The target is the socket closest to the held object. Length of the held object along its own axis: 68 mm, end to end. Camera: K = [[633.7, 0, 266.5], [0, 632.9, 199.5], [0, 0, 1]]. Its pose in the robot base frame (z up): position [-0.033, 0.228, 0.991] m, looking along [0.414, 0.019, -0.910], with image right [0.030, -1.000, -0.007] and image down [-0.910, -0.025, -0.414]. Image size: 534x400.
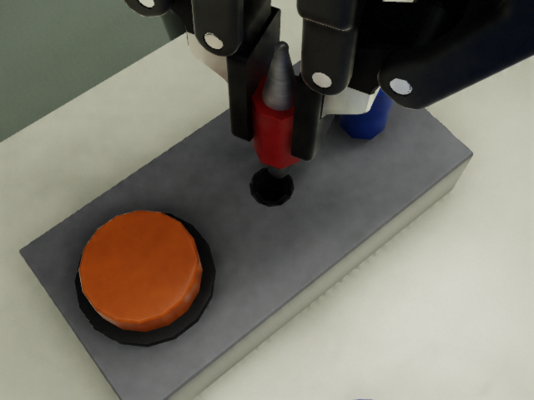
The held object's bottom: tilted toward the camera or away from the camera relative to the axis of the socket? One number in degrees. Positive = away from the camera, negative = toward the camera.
-1
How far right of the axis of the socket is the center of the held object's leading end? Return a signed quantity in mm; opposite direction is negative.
2.5
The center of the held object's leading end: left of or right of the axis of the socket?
right
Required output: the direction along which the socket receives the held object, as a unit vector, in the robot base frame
[0.00, 0.00, -1.00]
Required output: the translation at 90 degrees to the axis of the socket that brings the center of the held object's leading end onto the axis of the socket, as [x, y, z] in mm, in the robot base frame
[-4.8, 2.4, 0.0]
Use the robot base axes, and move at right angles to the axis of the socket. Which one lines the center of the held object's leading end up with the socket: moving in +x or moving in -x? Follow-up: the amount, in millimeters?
-x, 4.8 mm
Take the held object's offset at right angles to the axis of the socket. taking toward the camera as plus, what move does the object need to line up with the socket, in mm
+4.8 mm
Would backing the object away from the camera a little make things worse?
Yes
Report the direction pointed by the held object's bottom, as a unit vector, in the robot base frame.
[-0.02, 0.00, -1.00]
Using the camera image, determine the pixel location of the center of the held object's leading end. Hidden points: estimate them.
(279, 172)
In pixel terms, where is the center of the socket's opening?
(271, 186)
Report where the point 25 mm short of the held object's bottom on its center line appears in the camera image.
(279, 134)
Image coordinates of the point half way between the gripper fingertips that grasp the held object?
(283, 126)
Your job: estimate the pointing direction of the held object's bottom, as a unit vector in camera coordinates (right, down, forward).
[0.01, 0.43, 0.90]
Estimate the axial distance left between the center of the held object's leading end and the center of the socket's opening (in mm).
1.2 mm
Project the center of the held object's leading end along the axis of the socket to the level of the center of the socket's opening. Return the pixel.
(279, 174)
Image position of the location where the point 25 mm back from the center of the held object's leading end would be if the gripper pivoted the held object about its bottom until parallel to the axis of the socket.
(280, 135)
